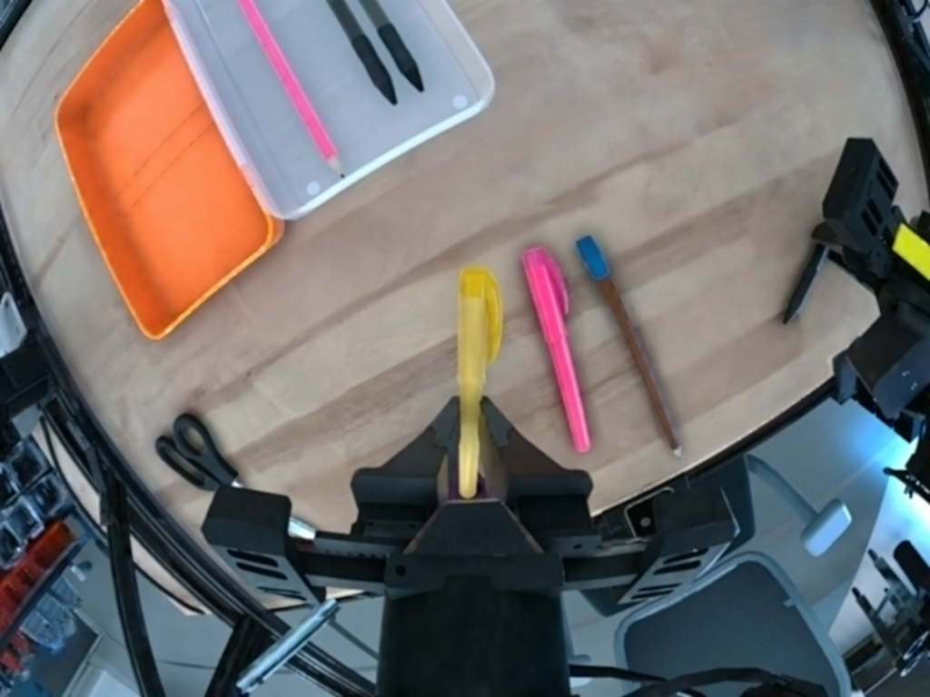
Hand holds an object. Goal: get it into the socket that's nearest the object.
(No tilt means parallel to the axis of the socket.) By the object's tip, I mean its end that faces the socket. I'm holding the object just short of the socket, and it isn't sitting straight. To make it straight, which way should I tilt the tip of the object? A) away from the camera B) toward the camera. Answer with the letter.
B

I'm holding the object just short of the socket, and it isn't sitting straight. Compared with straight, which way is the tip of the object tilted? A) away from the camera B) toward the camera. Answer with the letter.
A

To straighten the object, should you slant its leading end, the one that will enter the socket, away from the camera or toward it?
toward

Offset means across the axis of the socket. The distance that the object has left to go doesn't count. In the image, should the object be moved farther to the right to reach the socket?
Yes

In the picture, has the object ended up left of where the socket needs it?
Yes

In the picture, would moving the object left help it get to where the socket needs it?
No

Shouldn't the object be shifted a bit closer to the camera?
No
